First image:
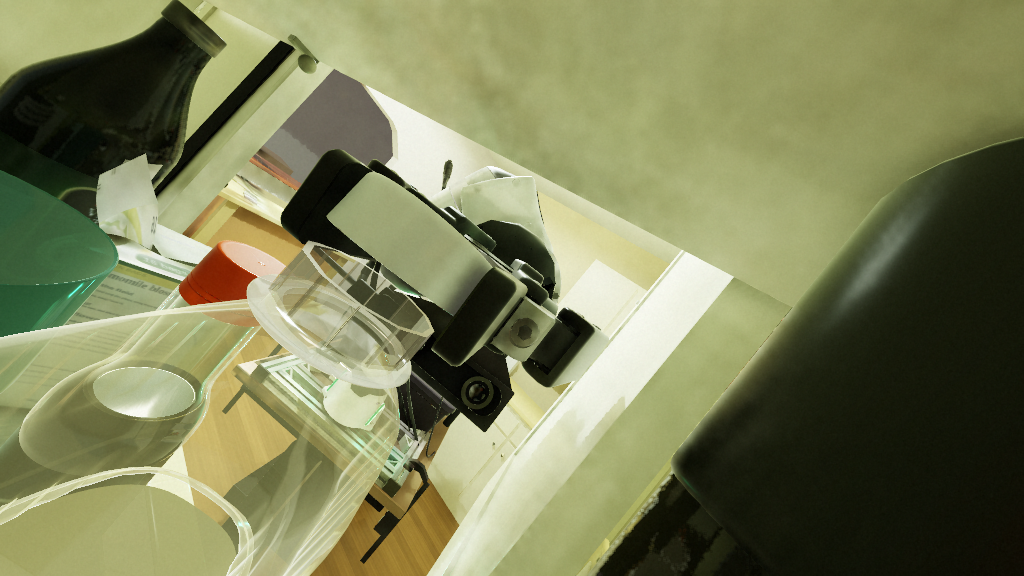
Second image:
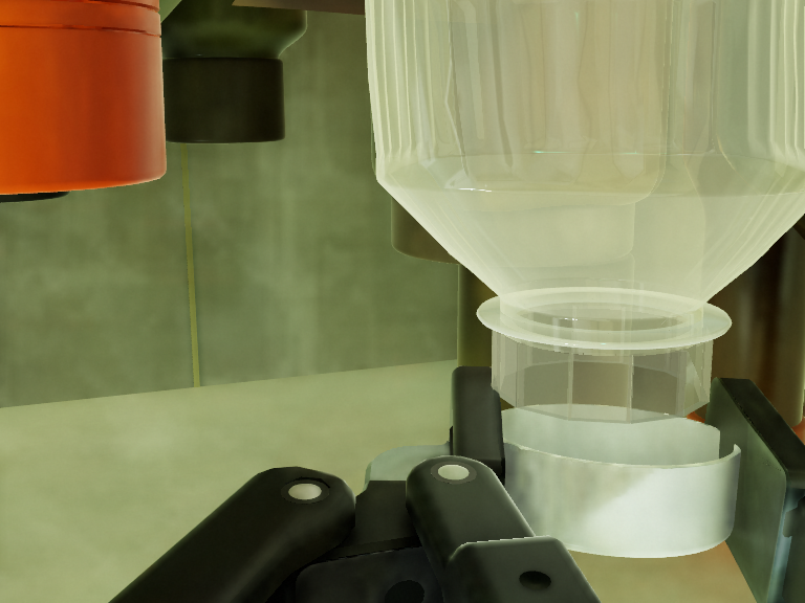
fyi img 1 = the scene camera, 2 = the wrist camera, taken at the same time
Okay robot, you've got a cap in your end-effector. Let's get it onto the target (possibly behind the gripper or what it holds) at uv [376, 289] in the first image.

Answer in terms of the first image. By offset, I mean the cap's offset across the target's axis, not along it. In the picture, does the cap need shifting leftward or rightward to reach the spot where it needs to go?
It needs shifting leftward.
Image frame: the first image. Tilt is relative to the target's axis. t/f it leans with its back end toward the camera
false
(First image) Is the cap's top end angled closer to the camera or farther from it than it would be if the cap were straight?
It's angled farther from the camera.
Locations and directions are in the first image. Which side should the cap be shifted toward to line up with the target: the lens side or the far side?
the lens side
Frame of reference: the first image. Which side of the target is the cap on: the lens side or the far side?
the far side
